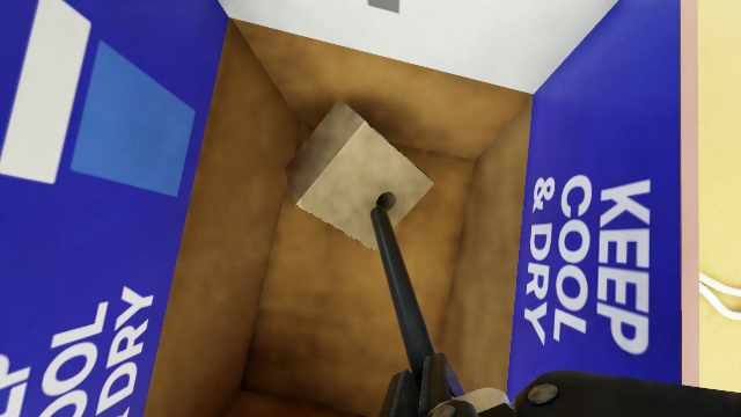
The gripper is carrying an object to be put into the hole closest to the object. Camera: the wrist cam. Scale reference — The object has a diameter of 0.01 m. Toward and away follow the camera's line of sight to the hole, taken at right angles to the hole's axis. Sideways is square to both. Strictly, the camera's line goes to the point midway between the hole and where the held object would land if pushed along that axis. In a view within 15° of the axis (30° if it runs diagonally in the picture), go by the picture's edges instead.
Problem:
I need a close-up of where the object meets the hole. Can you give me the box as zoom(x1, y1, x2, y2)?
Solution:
zoom(320, 170, 440, 290)
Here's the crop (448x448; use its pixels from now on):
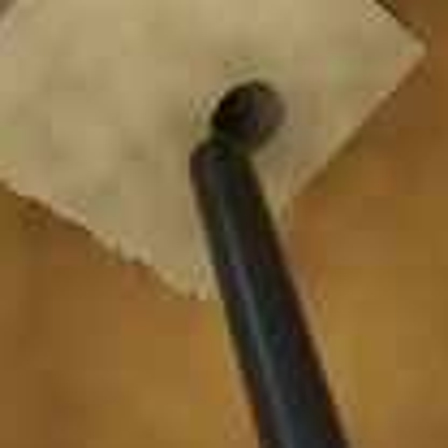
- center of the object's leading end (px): (217, 155)
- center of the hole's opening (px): (248, 118)
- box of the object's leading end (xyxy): [187, 130, 247, 180]
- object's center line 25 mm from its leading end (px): (249, 264)
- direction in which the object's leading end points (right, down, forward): [-0.16, -0.57, 0.81]
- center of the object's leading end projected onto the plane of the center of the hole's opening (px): (199, 130)
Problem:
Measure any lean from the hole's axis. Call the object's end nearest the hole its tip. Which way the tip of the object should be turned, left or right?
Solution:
It should be turned to the left.
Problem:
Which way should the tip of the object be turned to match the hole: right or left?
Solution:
Left
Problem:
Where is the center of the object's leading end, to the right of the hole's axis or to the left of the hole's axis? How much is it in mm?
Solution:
left, 7.1 mm
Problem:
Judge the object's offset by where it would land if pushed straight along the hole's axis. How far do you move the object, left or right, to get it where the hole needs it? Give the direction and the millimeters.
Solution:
7.1 mm right
